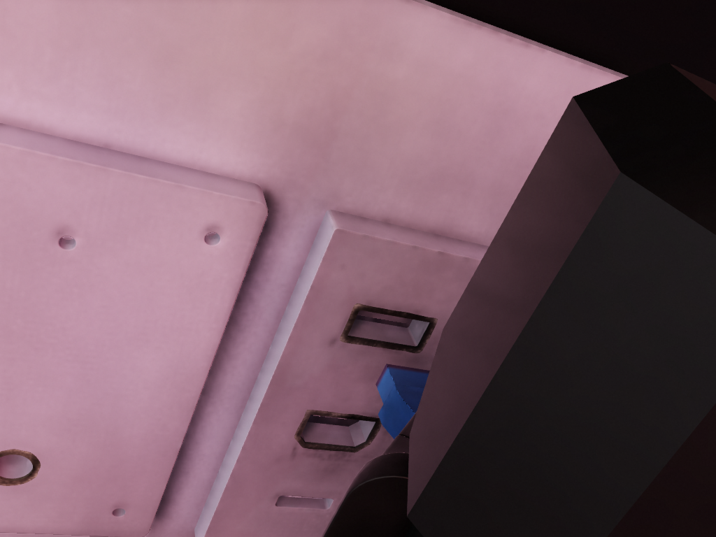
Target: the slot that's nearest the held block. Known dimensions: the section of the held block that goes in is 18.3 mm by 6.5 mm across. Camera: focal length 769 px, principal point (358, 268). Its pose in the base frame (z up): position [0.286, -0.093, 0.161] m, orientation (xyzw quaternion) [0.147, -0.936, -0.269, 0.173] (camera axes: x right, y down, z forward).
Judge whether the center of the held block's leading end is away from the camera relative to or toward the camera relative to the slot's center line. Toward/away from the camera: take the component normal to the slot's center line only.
Away
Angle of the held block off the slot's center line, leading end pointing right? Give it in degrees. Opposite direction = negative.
0.1
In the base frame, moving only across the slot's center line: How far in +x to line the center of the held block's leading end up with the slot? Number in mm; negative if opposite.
1.8
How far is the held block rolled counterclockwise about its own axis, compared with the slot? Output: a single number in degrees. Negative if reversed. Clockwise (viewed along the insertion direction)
-0.6
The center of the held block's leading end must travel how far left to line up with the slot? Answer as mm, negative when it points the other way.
0.6
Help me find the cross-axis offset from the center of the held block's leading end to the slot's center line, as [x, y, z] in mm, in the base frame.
[1.8, -1.1, 0.0]
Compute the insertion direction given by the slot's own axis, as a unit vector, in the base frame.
[0.00, 0.00, -1.00]
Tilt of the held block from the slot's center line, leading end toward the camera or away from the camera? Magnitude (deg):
0.3° toward
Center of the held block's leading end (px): (414, 379)
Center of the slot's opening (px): (389, 329)
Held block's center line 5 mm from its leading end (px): (421, 393)
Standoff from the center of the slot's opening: 17.4 mm
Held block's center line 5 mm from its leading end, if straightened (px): (421, 393)
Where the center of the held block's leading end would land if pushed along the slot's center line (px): (394, 333)
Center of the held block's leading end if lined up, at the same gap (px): (409, 374)
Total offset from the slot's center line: 2.1 mm
